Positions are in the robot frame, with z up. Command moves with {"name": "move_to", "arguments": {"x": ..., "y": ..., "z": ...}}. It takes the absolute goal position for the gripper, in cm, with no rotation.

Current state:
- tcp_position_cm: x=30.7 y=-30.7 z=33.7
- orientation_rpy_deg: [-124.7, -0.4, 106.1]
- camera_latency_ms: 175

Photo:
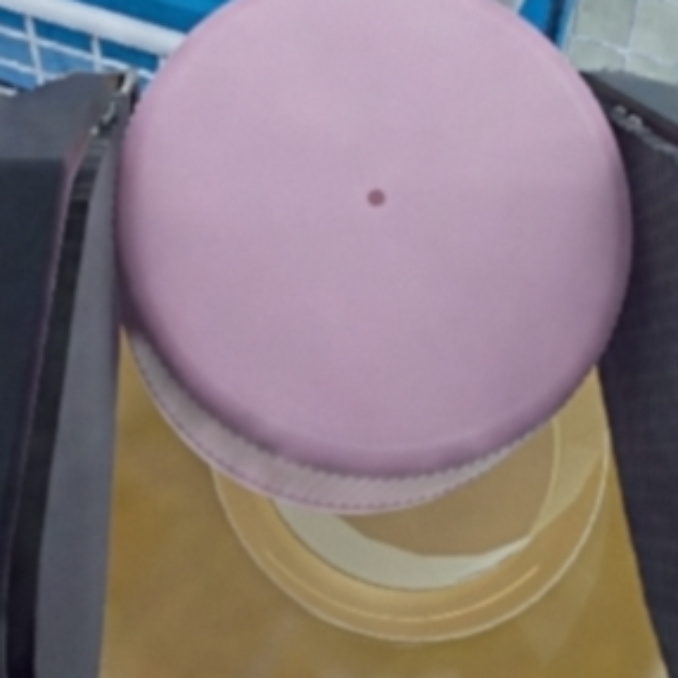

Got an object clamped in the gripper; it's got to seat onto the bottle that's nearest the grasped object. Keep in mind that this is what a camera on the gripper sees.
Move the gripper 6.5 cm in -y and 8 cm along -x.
{"name": "move_to", "arguments": {"x": 22.7, "y": -37.2, "z": 33.7}}
